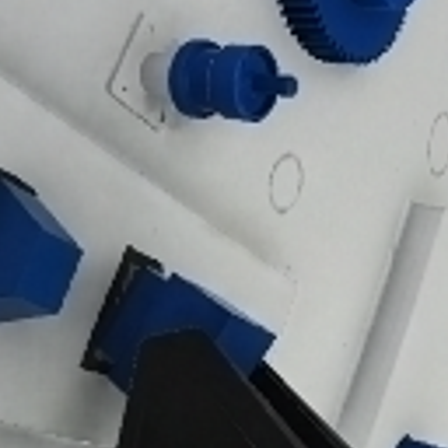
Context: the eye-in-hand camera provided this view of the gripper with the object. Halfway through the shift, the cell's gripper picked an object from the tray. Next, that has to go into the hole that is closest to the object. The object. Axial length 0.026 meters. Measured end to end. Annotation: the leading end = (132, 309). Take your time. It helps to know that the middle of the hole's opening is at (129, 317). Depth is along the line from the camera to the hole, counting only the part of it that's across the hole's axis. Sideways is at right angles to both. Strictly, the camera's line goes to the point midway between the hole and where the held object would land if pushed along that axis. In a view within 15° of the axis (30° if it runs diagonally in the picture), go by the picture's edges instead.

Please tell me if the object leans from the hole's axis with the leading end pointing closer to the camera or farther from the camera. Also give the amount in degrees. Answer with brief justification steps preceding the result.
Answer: Leading end at (132, 309)
10 mm back along its center line: (162, 335)
If it were straight, that would be at (173, 324)
The difference has a component of 4.7 px closer to the camera
At about 3.66 px/mm, that's 4.7 / 3.66 = 1.3 mm
Its back end leans asin(1.3 / 10) = 7° that way, so its leading end points farther from the camera
=> farther, 7°
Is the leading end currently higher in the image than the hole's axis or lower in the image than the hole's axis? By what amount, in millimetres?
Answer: higher, 1.4 mm
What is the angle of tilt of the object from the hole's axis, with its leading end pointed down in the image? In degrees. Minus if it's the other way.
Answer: -14
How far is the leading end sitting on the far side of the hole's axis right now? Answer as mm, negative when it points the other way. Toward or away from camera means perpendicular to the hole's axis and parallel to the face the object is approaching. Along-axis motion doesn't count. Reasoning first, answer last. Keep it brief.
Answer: Leading end at (132, 309), hole at (129, 317)
Gap along the axis ≈ 2.8 mm
Pushed straight in, it lands at (121, 306)
Its miss has a component of 11.3 px closer to the camera
Scale that way ≈ 3.65 px/mm
Offset = 11.3 / 3.65 = 3.1 mm
=> -3.1
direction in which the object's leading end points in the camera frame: [-0.61, -0.30, 0.73]
